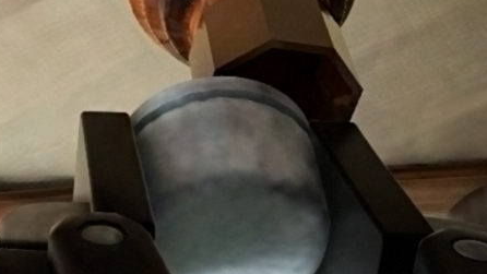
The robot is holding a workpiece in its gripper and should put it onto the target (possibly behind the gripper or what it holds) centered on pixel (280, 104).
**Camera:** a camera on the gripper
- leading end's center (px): (211, 153)
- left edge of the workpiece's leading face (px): (116, 172)
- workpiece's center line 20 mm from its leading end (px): (229, 248)
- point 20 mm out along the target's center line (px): (304, 193)
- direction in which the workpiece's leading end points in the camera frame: [0.04, -0.62, 0.78]

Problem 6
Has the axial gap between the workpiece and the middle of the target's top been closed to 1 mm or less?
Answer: no
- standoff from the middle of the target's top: 5.0 mm
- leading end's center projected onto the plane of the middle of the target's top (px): (208, 132)

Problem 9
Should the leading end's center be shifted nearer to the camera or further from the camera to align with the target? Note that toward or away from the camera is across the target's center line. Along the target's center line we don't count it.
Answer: nearer

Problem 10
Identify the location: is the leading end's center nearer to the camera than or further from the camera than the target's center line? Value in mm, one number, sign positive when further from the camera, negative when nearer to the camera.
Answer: 2.3

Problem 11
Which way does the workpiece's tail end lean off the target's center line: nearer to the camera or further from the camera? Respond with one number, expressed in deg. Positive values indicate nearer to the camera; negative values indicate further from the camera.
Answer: -1

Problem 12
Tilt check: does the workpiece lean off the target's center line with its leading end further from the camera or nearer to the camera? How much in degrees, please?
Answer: nearer, 1 degree

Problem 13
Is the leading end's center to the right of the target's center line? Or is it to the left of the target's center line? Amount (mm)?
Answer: left, 11.4 mm

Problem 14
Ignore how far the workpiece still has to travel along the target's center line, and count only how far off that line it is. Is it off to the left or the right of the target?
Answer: left
